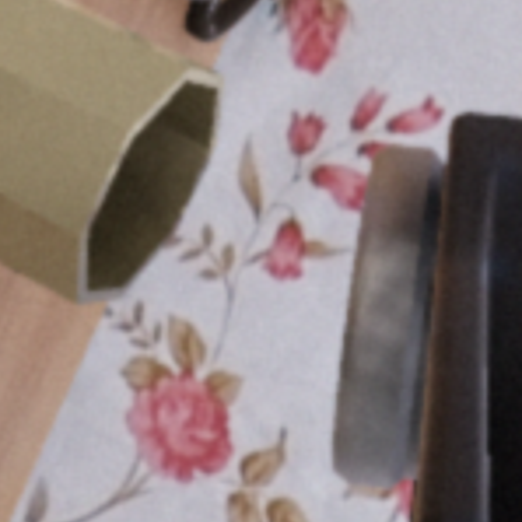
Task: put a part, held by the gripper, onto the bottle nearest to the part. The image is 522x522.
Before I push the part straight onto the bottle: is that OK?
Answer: Not yet. Swing the part's tail end 20 degrees toward the bottom of the picture and 8 degrees nearer to the camera, pivoting on its leading end. Move the part 1.6 mm toward the top of the picture. Then guide it straight on.
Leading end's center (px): [355, 309]
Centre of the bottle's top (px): [153, 187]
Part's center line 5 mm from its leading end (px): [405, 315]
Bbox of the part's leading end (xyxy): [329, 143, 377, 480]
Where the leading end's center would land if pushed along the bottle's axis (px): [145, 201]
